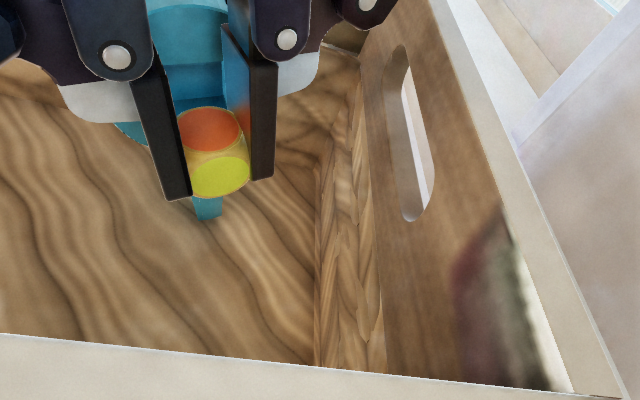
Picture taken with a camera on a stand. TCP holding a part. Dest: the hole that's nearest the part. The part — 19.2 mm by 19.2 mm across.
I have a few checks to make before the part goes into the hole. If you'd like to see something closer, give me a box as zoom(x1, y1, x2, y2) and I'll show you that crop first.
zoom(110, 30, 300, 220)
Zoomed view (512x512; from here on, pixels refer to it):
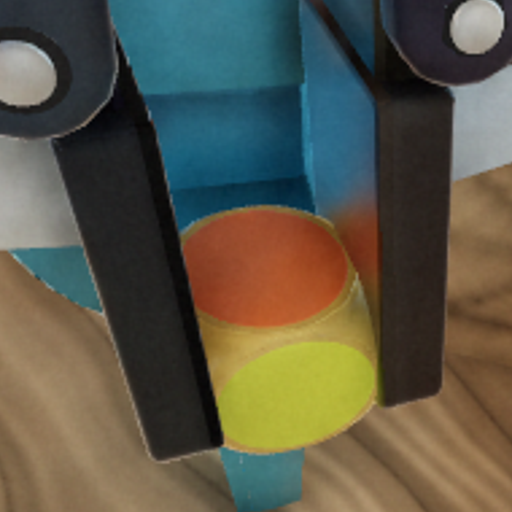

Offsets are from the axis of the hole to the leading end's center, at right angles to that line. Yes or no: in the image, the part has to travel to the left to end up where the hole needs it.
No

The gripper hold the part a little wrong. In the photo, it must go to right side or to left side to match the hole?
Right side

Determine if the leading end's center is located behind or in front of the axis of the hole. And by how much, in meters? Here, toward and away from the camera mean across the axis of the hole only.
In front, 0.0011 m

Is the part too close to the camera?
Yes.

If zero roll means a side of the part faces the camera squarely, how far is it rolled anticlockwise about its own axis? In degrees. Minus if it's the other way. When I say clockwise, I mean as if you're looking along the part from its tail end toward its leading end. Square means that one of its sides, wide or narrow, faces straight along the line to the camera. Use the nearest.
-11

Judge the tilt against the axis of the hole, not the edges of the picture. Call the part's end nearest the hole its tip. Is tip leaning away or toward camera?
toward

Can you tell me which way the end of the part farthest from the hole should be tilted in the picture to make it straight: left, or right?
Left

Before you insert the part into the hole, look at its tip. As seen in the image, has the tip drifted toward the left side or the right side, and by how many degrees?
The left side, 3 degrees
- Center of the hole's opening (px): [234, 169]
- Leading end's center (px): [246, 270]
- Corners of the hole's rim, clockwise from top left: [122, 96], [321, 82], [324, 228], [152, 250]
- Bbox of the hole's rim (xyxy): [122, 82, 324, 250]

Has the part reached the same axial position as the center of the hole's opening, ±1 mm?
No
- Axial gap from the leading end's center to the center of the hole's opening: 0.0189 m
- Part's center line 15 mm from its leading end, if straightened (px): [276, 366]
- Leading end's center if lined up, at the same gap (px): [268, 272]
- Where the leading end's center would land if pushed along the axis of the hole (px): [213, 166]
